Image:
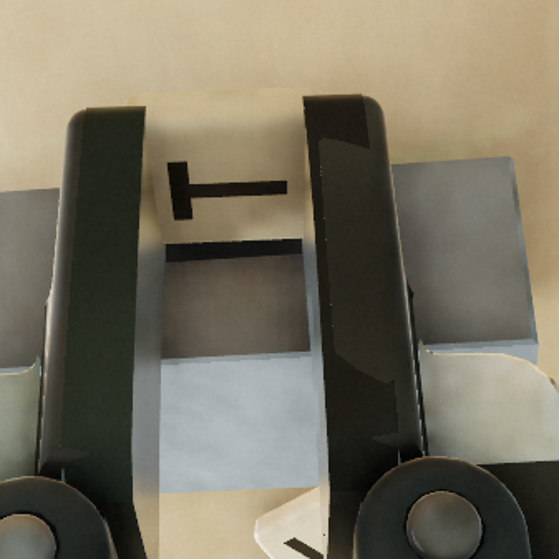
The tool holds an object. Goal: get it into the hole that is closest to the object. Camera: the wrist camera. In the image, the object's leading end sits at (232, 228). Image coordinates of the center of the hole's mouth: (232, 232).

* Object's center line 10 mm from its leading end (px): (228, 167)
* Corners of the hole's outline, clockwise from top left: (138, 213), (330, 200), (331, 252), (133, 264)
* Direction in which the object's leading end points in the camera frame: [0.00, 0.60, 0.80]
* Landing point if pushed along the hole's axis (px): (242, 265)
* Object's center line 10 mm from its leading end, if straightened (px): (216, 168)
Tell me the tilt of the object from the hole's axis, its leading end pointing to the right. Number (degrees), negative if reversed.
-7
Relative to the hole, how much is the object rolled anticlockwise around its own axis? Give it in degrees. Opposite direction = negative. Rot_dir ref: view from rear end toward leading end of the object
3
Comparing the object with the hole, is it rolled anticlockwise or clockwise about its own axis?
Anticlockwise
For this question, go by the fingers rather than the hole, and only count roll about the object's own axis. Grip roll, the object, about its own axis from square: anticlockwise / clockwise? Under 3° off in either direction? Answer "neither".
neither
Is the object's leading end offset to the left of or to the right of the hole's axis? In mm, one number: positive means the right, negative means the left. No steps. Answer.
0
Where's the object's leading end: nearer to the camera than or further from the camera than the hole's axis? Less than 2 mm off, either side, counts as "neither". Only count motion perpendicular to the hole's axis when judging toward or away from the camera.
Nearer
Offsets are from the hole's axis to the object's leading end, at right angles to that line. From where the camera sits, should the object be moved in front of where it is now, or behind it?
behind
